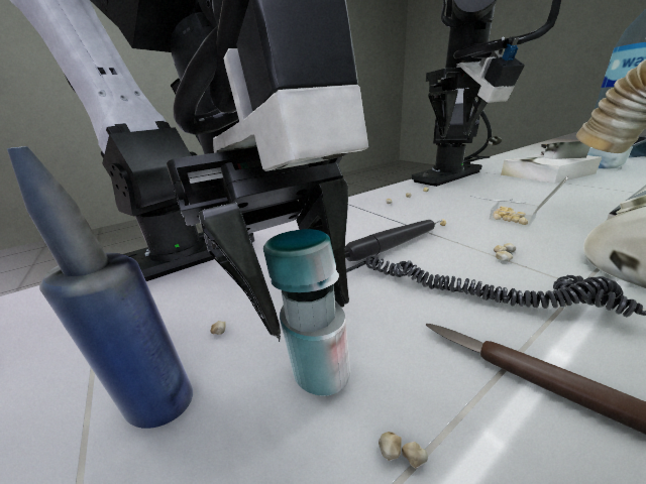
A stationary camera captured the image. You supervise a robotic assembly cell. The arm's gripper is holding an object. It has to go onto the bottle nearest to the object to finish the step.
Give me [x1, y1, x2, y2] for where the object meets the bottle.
[250, 220, 370, 340]
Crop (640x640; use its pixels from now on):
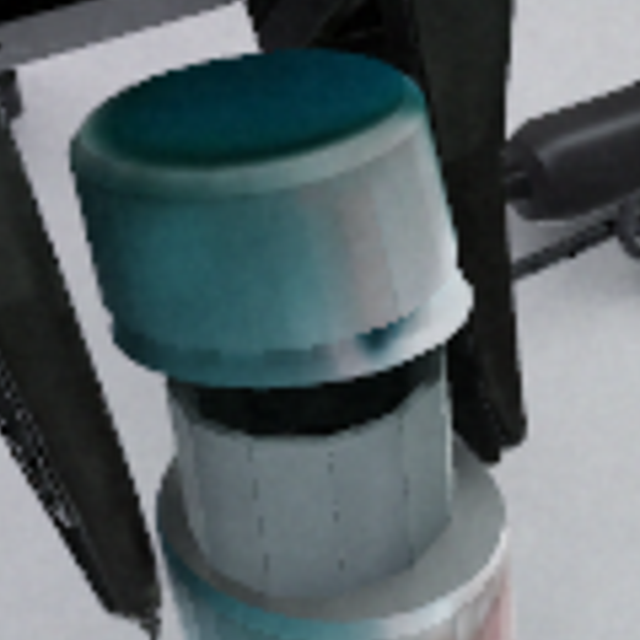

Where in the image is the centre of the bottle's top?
(305, 356)

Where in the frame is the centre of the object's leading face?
(287, 303)

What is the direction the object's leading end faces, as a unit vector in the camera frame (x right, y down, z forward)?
[0.13, 0.95, 0.30]

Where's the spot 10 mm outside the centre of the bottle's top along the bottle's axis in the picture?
(297, 279)

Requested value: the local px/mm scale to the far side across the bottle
5.4

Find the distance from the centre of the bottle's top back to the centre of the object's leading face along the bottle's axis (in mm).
4 mm

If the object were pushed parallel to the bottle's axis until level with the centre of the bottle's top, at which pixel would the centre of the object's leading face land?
(291, 335)

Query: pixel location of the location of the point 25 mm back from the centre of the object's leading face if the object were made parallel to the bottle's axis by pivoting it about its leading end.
(263, 101)

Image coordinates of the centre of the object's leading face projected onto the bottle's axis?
(302, 325)

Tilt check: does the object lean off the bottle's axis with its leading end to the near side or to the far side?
near side

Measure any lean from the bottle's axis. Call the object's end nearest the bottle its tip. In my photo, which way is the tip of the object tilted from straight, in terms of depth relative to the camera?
Toward the camera

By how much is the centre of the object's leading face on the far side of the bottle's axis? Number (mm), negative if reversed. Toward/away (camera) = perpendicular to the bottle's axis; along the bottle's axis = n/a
4

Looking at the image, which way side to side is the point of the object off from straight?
Right

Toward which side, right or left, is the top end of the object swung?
left

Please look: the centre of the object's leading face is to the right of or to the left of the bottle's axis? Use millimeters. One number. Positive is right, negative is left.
-1

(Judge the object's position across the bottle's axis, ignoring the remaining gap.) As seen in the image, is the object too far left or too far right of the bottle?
Too far left

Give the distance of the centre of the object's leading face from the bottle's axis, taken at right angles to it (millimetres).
5 mm
